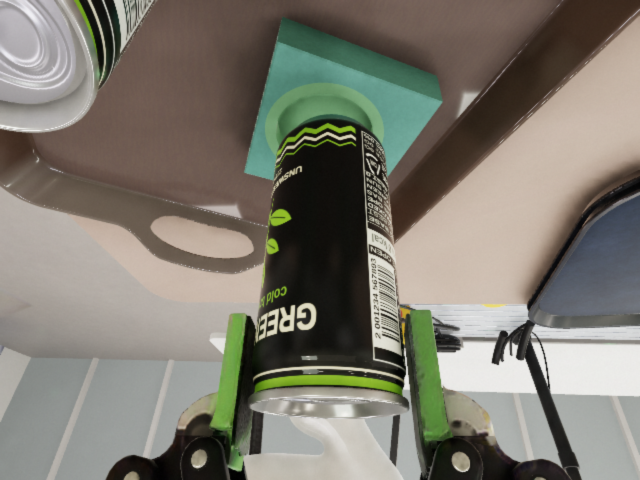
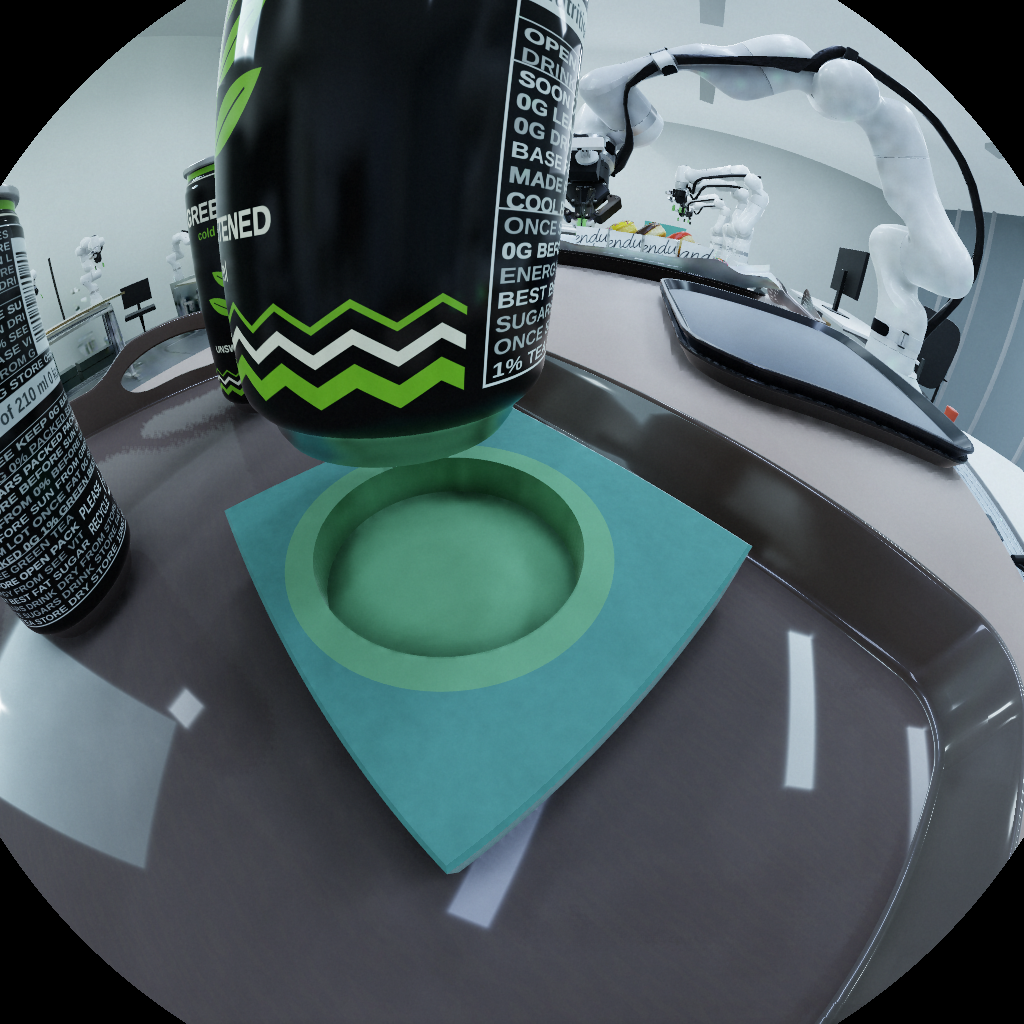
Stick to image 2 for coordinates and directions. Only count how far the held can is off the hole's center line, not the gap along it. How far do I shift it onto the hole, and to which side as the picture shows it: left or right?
7.3 mm to the right
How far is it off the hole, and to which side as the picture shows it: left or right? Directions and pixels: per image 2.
7.3 mm to the left
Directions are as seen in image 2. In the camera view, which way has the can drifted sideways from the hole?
To the left
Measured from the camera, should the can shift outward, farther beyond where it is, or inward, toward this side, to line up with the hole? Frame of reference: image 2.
Inward
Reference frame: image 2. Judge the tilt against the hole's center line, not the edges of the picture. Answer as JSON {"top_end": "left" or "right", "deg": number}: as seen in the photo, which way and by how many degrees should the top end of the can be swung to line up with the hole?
{"top_end": "left", "deg": 2.4}
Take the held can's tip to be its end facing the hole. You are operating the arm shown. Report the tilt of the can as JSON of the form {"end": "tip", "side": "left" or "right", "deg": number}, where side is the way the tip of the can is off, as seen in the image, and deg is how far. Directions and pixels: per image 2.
{"end": "tip", "side": "left", "deg": 2.4}
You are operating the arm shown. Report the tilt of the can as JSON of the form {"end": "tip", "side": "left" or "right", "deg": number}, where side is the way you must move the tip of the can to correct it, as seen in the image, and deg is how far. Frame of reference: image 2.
{"end": "tip", "side": "right", "deg": 2.4}
